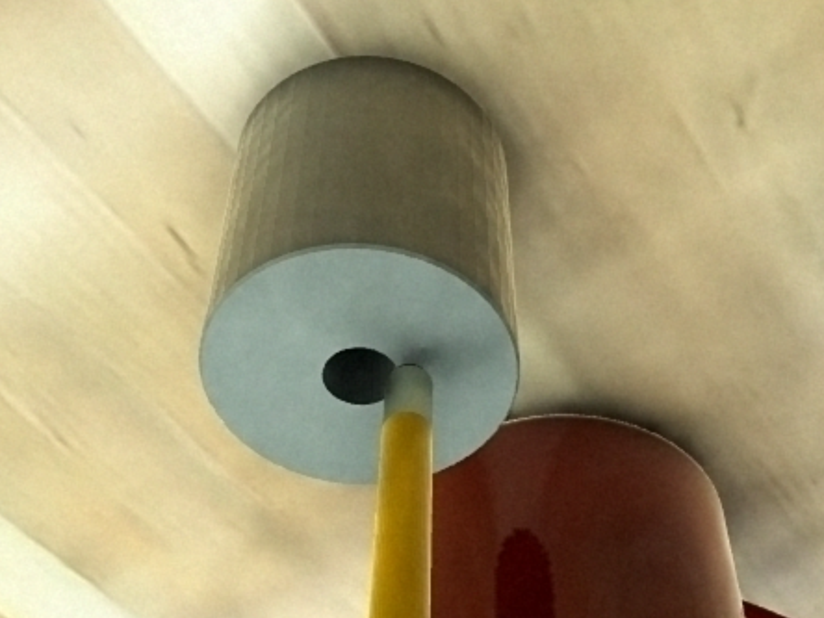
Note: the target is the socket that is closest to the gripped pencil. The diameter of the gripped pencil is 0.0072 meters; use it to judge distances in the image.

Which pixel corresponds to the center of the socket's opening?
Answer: (360, 376)

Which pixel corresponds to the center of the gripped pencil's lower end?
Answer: (409, 379)

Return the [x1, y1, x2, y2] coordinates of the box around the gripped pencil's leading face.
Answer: [389, 361, 429, 396]

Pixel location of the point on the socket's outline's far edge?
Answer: (360, 404)

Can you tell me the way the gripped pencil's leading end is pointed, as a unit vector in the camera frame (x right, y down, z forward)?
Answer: [-0.03, -0.56, 0.83]

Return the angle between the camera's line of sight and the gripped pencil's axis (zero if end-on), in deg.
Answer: 30°

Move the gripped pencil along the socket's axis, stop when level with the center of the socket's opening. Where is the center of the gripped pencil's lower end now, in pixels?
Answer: (409, 364)

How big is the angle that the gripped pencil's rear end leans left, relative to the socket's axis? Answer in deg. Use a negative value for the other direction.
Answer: 1

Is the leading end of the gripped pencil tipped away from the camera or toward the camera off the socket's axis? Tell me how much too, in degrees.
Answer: Away, 11°

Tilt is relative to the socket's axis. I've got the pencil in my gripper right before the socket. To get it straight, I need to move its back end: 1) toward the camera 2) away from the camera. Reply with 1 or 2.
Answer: 2

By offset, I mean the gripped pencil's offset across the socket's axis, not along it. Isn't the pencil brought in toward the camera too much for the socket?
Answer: Yes

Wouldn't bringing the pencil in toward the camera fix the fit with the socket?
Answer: No
